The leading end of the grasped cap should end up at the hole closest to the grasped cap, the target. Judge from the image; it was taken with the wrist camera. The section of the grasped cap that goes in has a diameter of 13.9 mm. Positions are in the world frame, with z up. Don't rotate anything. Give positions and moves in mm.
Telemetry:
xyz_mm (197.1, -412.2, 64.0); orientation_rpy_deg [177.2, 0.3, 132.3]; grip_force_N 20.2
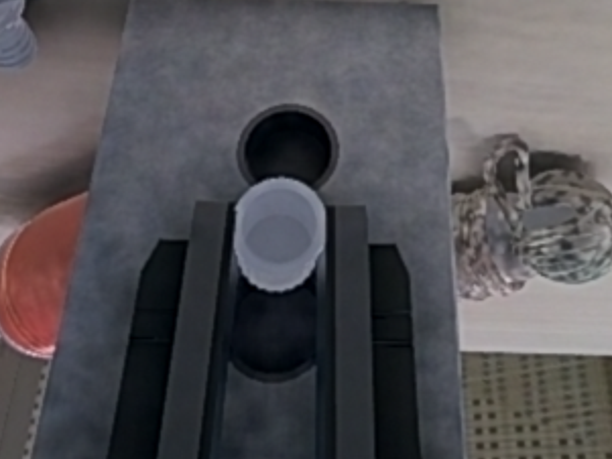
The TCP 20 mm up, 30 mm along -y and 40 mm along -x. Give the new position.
(157.1, -442.2, 84.0)
